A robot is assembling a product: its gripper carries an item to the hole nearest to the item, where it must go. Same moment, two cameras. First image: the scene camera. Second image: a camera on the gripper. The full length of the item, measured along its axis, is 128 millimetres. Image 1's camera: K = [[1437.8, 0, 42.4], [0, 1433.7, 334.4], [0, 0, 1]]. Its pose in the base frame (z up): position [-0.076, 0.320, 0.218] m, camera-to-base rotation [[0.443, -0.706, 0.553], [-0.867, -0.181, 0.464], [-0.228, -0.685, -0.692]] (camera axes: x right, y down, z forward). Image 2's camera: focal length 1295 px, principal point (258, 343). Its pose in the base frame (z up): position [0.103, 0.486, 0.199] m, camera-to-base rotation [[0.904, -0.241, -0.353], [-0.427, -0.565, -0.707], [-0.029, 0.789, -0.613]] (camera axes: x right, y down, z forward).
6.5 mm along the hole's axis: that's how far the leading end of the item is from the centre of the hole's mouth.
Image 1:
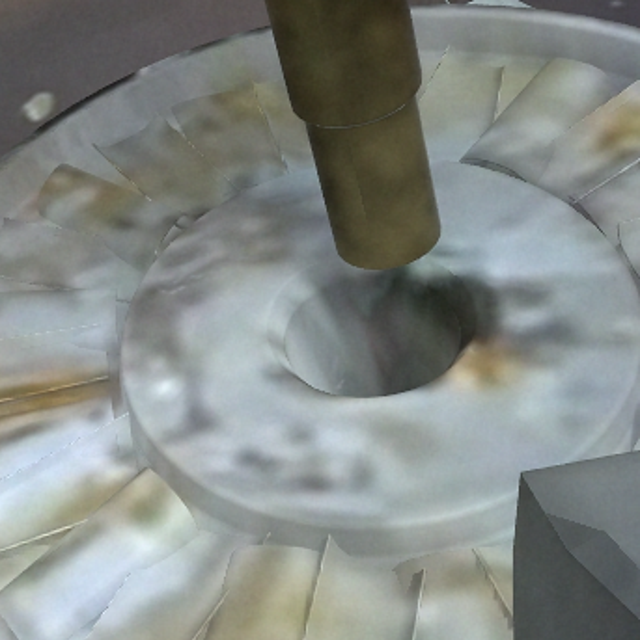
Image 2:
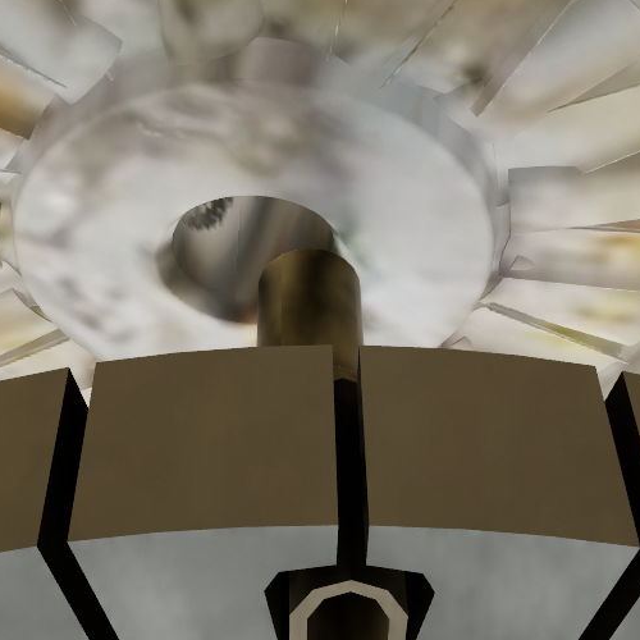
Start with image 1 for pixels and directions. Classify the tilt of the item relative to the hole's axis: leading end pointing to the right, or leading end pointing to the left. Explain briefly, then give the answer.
Leading end at (388, 238)
30 mm back along its center line: (342, 30)
If it were straight, that would be at (372, 42)
The difference has a component of 28.2 px to the left
At about 9.12 px/mm, that's 28.2 / 9.12 = 3.1 mm
Its tail end leans asin(3.1 / 30) = 6° that way, so its leading end points to the right
Final answer: Right
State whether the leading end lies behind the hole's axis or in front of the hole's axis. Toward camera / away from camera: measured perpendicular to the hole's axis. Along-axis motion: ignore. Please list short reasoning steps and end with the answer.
Image 1: leading end at (388, 238), hole at (369, 319)
Image 2: leading end at (309, 286), hole at (252, 264)
Let g be the gap along the axis, d the offset away from image 1's camera, and s the offset to the right in image 1
s ≈ 3.3 mm
In image 1 it looks 9.9 mm out along the axis: 0.7 g + 0.72 d - 0.01 s = 9.9
In image 2 it looks 2.6 mm out along the axis: 0.75 g - 0.49 d + 0.44 s = 2.6
Solving: g = 6.4 mm, d = 7.5 mm
Final answer: Behind
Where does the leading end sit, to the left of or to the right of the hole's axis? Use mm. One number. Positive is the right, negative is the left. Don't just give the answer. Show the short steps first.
Leading end at (388, 238), hole at (369, 319)
Gap along the axis ≈ 6.5 mm
Pushed straight in, it lands at (391, 275)
Its miss has a component of 26.3 px to the right
Scale that way ≈ 8.05 px/mm
Offset = 26.3 / 8.05 = 3.3 mm
Final answer: 3.3
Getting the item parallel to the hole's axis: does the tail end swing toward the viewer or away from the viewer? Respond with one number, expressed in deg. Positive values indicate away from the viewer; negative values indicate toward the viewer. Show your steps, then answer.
If it were straight, the item would be seen about 47° from end-on
It's seen about 54° from end-on
Its tail end leans 54 - 47 = 7° away from the viewer, so its leading end points toward the viewer
Final answer: -7
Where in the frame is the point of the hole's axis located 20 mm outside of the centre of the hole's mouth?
(357, 200)
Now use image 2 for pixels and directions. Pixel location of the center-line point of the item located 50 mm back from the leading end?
(314, 609)
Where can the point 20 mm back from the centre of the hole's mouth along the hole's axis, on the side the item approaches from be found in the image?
(247, 384)
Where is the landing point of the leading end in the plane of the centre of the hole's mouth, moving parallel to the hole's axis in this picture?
(309, 249)
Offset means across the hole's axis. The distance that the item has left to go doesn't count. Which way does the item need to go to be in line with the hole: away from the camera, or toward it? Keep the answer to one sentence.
It needs to go away from the camera.
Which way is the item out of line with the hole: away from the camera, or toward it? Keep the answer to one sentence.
It is out of line toward the camera.
